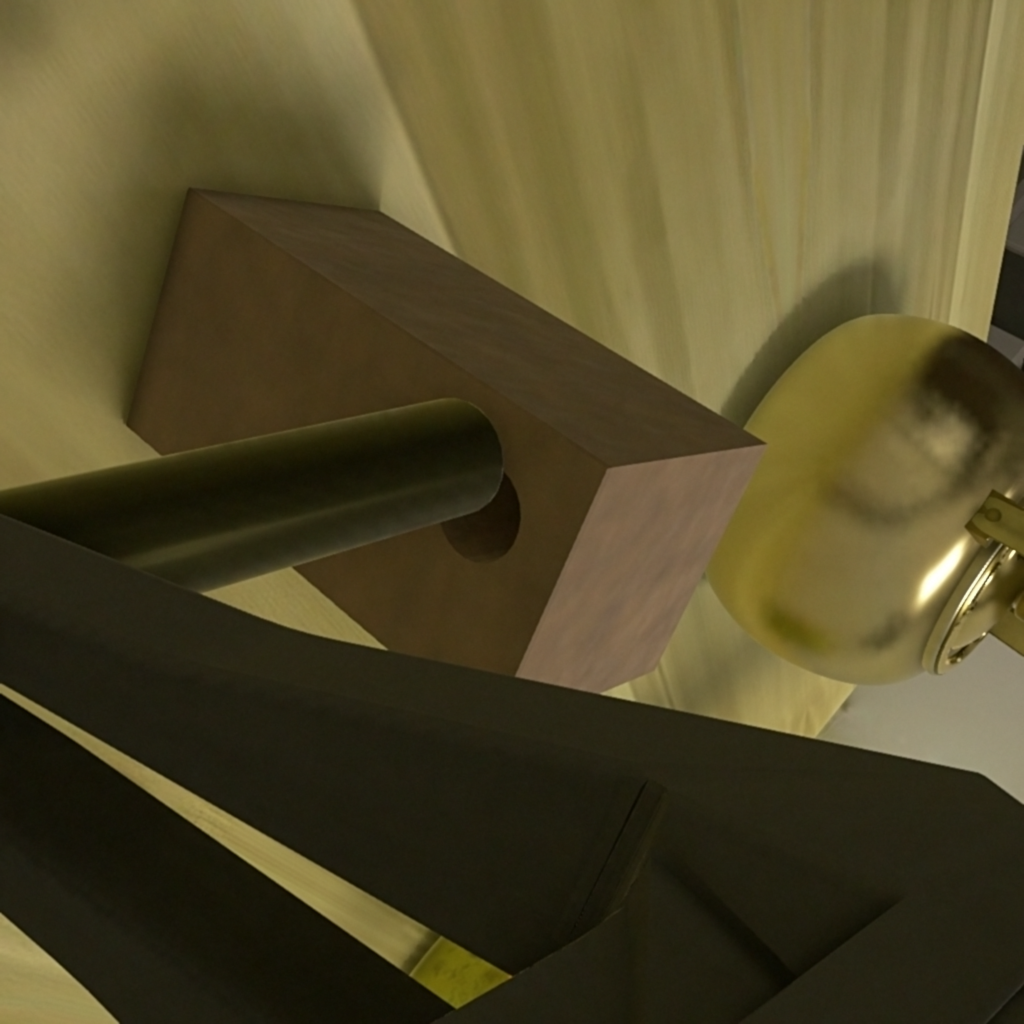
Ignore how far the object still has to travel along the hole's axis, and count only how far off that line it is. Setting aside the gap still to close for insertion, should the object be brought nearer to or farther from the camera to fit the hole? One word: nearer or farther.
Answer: farther

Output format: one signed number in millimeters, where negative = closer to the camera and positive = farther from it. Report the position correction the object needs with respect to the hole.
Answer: 12.6

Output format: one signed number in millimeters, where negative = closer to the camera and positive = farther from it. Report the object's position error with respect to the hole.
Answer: -12.6

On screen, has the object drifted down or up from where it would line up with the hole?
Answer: Up

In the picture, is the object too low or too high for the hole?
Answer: It's too high in the picture.

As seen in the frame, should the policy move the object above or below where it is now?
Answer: Below

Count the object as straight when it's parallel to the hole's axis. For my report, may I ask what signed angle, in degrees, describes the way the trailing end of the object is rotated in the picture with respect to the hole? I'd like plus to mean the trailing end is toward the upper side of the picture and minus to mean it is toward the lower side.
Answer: -5.7°
